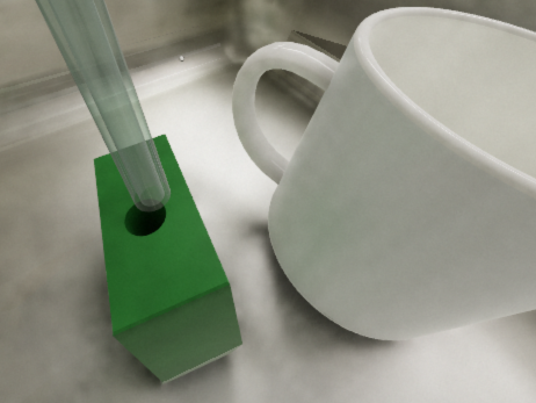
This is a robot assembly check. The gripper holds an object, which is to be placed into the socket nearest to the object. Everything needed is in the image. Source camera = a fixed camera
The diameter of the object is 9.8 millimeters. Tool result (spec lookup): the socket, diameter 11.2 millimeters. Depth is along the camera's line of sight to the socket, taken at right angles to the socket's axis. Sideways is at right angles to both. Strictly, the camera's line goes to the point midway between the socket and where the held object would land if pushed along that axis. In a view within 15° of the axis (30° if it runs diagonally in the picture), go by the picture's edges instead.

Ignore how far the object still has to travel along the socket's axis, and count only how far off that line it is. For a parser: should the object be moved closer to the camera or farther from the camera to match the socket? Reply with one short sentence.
It should be moved closer to the camera.

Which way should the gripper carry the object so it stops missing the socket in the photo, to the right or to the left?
It should carry it to the left.

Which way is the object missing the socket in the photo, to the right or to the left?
It's missing it to the right.
